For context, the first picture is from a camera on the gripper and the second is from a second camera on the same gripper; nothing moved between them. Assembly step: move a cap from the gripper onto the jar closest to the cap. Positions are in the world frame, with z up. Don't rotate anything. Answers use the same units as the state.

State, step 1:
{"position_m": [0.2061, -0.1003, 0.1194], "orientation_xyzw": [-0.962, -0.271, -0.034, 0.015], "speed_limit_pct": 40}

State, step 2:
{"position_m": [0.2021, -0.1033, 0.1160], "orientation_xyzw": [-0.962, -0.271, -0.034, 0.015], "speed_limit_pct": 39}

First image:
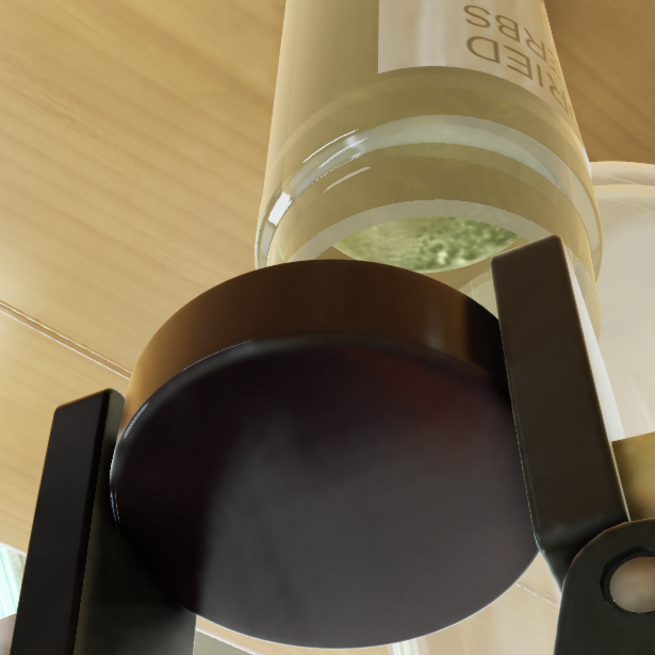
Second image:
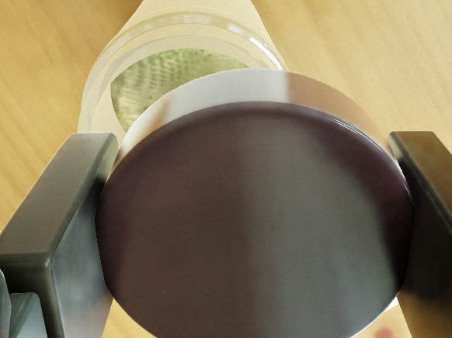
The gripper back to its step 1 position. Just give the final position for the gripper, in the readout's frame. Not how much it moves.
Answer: [0.2061, -0.1003, 0.1194]
